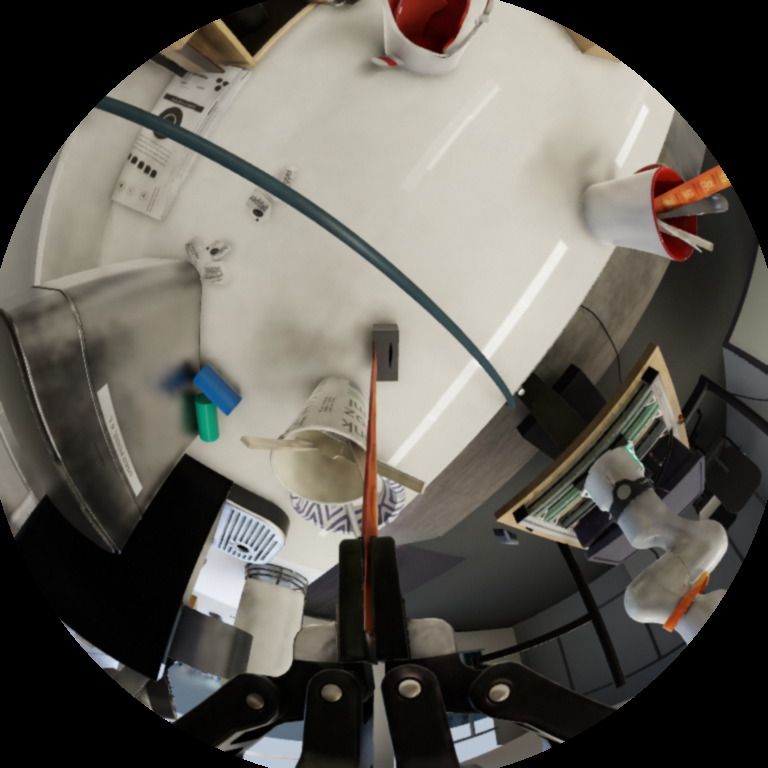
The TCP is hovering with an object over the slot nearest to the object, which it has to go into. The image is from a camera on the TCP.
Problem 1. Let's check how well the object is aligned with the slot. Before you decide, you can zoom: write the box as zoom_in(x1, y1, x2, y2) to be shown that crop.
zoom_in(310, 330, 410, 430)
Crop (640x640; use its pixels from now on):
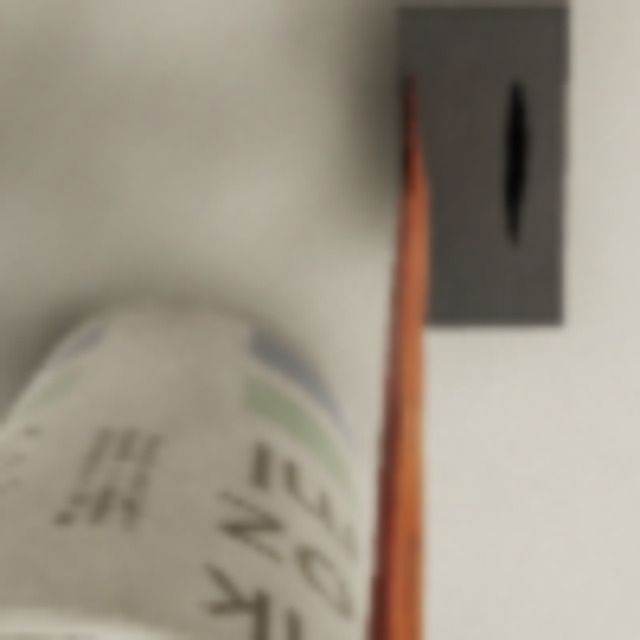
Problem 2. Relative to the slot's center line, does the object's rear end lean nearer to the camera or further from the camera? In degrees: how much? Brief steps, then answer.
If it were straight, the object would be seen about 21° from end-on
It's seen about 19° from end-on
Its rear end leans 21 - 19 = 2° nearer to the camera, so its leading end points further from the camera
Final answer: 2° nearer
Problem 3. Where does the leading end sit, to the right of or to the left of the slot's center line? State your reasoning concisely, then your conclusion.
Leading end at (414, 157), slot at (517, 167)
Gap along the axis ≈ 1.7 mm
Pushed straight in, it lands at (414, 153)
Its miss has a component of 101.9 px to the left
Scale that way ≈ 6.79 px/mm
Offset = 101.9 / 6.79 = 15.0 mm
Final answer: left
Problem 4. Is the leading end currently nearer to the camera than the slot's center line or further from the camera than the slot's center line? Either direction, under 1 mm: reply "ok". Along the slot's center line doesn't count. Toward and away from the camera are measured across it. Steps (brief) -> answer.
Leading end at (414, 157), slot at (517, 167)
Gap along the axis ≈ 1.7 mm
Pushed straight in, it lands at (414, 153)
Its miss has a component of 19.5 px nearer to the camera
Scale that way ≈ 6.34 px/mm
Offset = 19.5 / 6.34 = 3.1 mm
Final answer: nearer
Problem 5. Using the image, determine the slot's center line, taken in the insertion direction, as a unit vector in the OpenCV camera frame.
[-0.02, -0.45, 0.89]
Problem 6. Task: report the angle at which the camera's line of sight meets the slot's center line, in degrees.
21
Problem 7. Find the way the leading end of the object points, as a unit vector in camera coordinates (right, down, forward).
[-0.02, -0.42, 0.91]
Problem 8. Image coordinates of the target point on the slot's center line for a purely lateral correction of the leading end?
(517, 172)
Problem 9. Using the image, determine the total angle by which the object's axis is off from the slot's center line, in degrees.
2
